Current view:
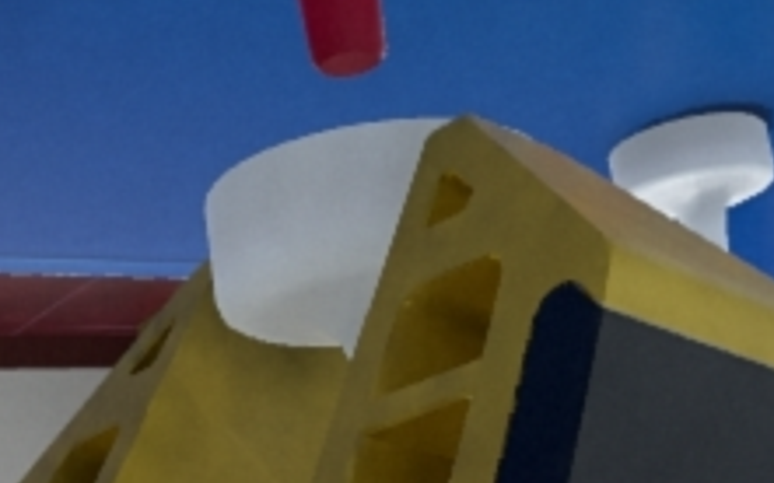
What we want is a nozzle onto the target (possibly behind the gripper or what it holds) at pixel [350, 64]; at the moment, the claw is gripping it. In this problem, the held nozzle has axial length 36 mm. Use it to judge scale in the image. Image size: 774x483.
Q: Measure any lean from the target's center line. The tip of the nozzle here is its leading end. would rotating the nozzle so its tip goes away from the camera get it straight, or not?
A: no

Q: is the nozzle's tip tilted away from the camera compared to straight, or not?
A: yes

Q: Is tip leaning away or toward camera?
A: away

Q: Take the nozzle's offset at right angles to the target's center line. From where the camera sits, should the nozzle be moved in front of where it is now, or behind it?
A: in front

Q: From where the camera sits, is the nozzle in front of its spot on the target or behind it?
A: behind

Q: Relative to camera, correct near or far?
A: Near
